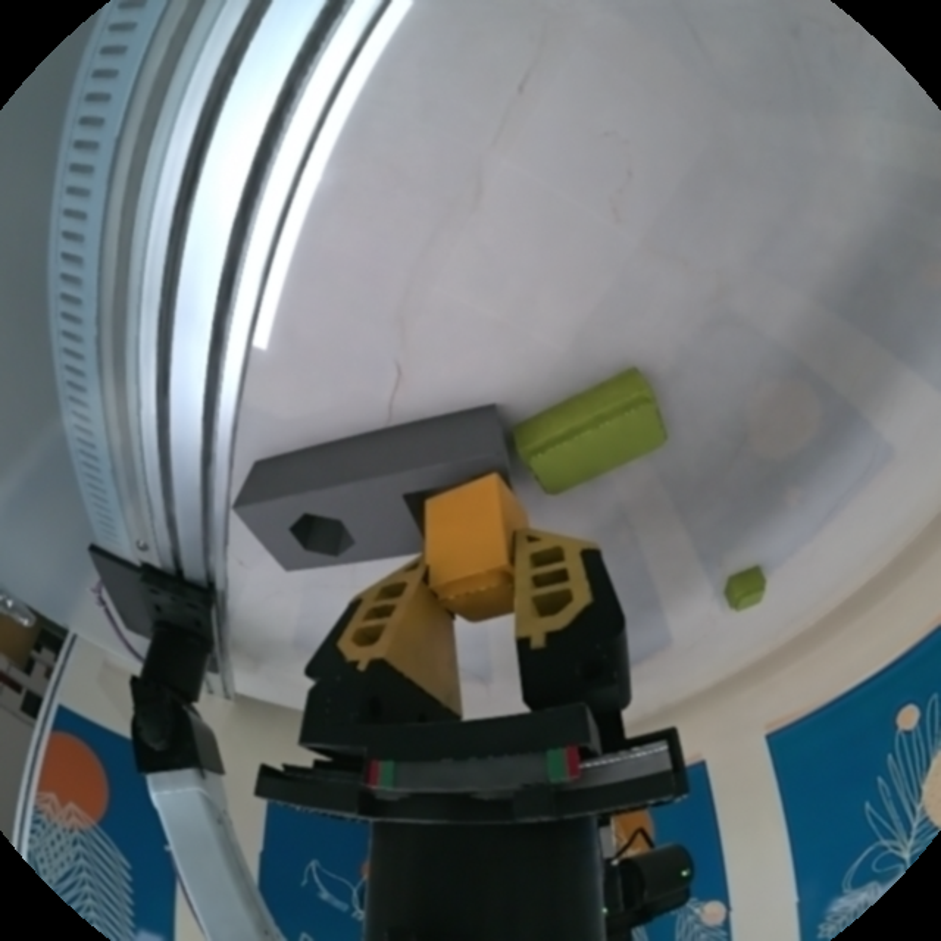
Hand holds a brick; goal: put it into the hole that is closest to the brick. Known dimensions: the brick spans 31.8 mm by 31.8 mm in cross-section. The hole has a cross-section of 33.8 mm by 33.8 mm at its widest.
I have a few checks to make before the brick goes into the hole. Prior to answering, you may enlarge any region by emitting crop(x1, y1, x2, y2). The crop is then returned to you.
crop(360, 410, 630, 680)
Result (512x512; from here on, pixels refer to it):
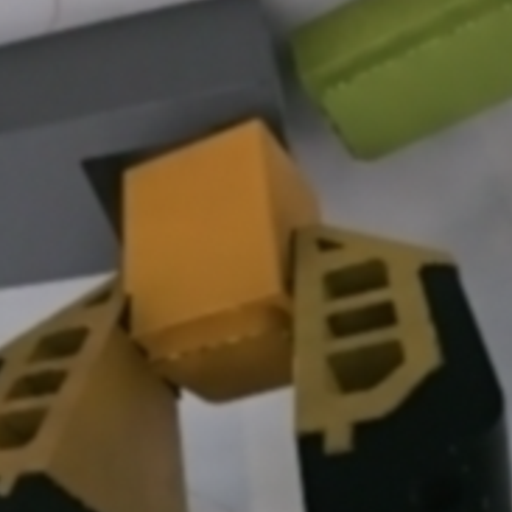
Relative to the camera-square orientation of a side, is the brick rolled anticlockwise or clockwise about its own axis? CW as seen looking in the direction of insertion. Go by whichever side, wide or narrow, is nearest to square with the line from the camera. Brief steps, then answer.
Across its leading end, its midline runs from (161, 208) to (291, 160)
Square to the camera, that would run from (151, 192) to (297, 177)
So it's rolled about 24° anticlockwise
Answer: anticlockwise
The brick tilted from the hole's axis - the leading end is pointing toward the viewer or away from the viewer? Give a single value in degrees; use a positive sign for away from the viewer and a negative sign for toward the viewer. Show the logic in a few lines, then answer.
If it were straight, the brick would be seen about 47° from end-on
It's seen about 53° from end-on
Its rear end leans 53 - 47 = 6° away from the viewer, so its leading end points toward the viewer
Answer: -6
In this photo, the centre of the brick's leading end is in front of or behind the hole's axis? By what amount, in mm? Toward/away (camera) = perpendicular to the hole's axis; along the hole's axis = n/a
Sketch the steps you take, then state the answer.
Leading end at (224, 185), hole at (173, 197)
Gap along the axis ≈ 4.4 mm
Pushed straight in, it lands at (223, 170)
Its miss has a component of 25.2 px toward the viewer
Scale that way ≈ 3.08 px/mm
Offset = 25.2 / 3.08 = 8.2 mm
Answer: 8.2 mm in front
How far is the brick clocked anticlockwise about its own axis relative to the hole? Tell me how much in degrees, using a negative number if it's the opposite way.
15
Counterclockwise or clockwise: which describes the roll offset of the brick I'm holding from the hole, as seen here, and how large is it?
Counterclockwise, 15°.
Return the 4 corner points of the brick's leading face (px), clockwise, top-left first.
(122, 171), (259, 117), (319, 197), (195, 240)
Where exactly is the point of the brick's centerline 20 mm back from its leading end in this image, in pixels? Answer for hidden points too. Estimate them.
(232, 264)
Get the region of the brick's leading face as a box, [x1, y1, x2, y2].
[122, 117, 319, 240]
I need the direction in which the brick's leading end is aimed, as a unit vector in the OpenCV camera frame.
[-0.07, -0.74, 0.67]
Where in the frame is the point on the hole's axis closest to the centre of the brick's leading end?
(173, 211)
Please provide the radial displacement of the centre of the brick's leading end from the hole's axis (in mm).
14.0
